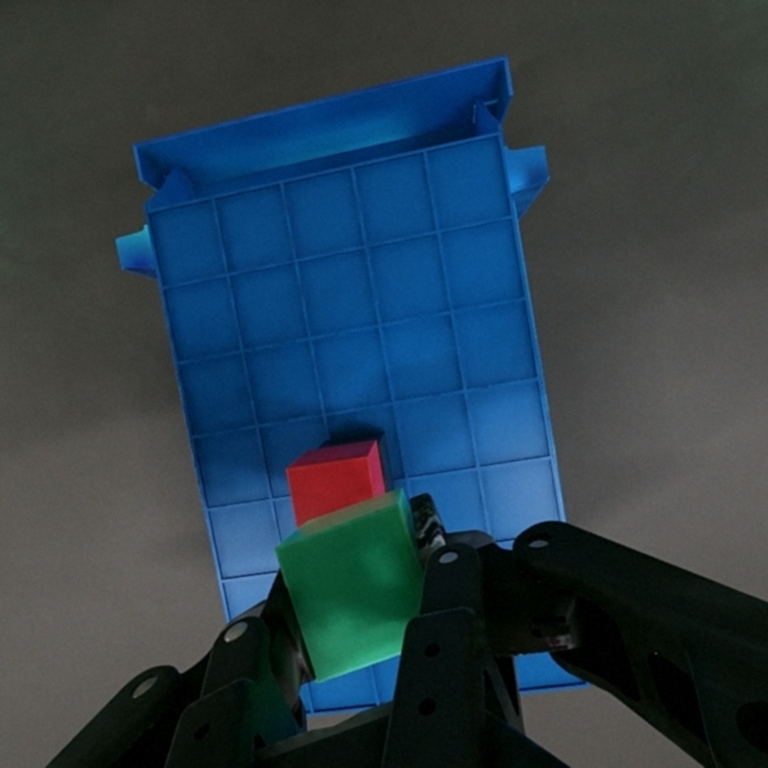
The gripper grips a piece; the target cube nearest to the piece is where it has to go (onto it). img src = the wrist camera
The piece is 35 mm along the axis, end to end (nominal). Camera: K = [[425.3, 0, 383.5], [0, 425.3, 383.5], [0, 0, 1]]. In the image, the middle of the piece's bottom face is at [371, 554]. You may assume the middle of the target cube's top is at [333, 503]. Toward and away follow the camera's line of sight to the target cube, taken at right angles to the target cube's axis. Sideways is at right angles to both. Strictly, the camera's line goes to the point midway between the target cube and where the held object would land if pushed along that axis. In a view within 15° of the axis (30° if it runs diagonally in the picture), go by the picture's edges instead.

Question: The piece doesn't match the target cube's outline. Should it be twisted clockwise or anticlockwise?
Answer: clockwise
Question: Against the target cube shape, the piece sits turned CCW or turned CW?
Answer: CCW
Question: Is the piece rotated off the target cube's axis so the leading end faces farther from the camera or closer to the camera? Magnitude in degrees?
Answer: 10° farther
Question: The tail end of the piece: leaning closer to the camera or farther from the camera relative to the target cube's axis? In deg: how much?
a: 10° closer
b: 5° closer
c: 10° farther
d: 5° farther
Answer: a
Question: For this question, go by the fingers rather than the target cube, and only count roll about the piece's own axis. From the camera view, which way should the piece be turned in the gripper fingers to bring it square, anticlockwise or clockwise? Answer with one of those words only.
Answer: anticlockwise
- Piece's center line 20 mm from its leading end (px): [364, 573]
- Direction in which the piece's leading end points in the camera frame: [0.07, 0.12, 0.99]
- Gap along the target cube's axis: 0.0317 m
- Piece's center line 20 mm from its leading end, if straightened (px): [363, 586]
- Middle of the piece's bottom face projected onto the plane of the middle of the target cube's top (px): [379, 518]
